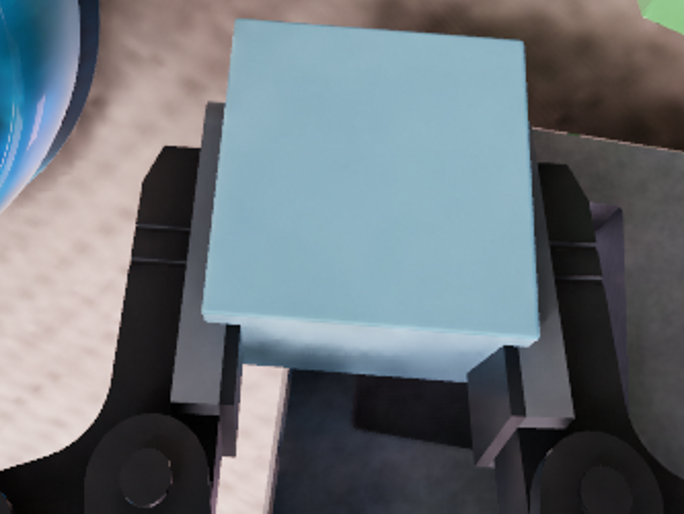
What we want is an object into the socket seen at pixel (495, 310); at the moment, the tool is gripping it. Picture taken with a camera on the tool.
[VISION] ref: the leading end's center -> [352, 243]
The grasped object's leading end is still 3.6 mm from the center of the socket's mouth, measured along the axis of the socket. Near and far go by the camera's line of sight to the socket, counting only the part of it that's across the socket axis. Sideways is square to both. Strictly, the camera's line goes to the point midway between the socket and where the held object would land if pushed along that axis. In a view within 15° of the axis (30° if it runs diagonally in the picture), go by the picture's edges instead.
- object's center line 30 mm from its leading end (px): [374, 183]
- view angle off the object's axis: 14°
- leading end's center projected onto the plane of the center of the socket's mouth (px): [350, 250]
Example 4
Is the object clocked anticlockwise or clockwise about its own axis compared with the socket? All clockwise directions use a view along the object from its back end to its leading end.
anticlockwise
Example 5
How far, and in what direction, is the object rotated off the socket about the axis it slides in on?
5 degrees counterclockwise
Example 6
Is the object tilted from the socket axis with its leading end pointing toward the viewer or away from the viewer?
away
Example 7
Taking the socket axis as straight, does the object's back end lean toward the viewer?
yes
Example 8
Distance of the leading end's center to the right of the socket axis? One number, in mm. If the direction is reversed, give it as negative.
-22
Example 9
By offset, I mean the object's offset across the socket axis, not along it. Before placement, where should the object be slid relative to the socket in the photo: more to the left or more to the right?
It should be slid more to the right.
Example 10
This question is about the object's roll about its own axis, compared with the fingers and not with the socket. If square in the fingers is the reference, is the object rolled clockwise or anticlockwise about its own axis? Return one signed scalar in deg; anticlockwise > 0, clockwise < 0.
-2
